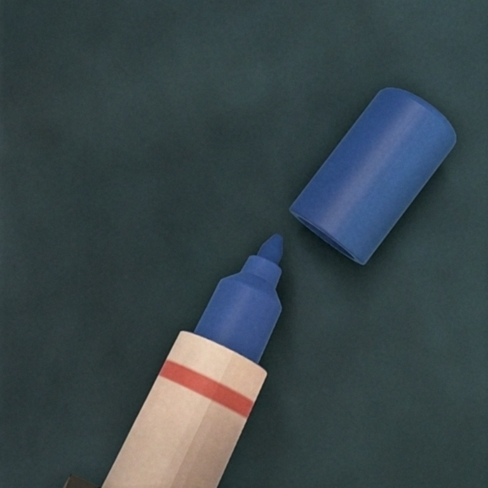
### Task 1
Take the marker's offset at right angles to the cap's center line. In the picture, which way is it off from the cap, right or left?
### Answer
left
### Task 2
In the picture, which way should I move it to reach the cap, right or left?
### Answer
right
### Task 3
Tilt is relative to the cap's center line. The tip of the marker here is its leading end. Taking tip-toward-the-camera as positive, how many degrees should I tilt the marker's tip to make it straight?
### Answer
18 degrees
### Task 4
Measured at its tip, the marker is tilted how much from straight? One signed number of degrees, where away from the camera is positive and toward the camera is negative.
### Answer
+18°
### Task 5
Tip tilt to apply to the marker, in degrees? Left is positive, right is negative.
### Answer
-12°
